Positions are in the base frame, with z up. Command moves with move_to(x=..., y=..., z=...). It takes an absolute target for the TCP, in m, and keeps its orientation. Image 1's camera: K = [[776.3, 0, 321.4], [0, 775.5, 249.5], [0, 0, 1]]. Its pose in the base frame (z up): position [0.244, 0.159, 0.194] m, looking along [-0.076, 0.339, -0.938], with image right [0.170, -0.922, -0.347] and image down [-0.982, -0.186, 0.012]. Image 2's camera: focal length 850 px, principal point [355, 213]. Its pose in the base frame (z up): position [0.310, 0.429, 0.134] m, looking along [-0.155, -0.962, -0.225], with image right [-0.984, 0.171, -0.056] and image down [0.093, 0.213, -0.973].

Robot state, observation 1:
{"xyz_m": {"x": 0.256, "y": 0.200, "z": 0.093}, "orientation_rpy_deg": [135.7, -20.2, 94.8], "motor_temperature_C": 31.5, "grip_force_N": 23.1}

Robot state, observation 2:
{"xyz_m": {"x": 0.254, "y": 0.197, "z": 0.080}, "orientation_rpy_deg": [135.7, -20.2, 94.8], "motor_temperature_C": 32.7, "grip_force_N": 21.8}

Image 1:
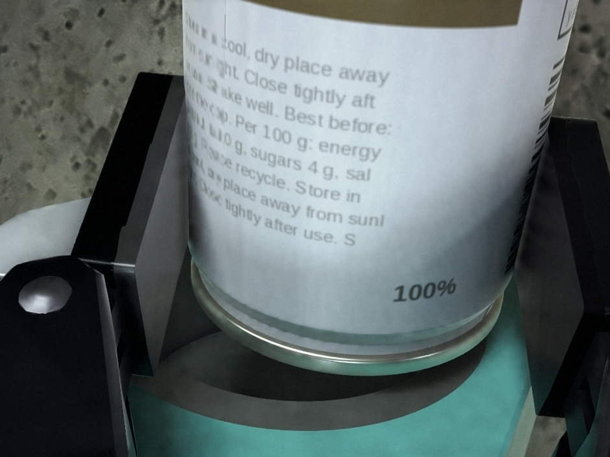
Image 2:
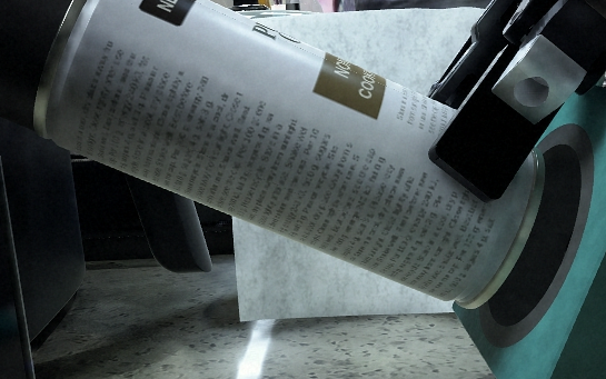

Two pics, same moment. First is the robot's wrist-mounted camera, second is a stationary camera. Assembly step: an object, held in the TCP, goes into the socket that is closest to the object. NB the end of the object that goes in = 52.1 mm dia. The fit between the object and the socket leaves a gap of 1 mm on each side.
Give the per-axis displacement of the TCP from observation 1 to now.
{"x": -0.002, "y": -0.003, "z": -0.013}
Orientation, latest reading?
[135.7, -20.2, 94.8]
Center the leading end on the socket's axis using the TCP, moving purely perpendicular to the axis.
move_to(x=0.254, y=0.205, z=0.082)
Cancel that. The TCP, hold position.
move_to(x=0.254, y=0.197, z=0.080)
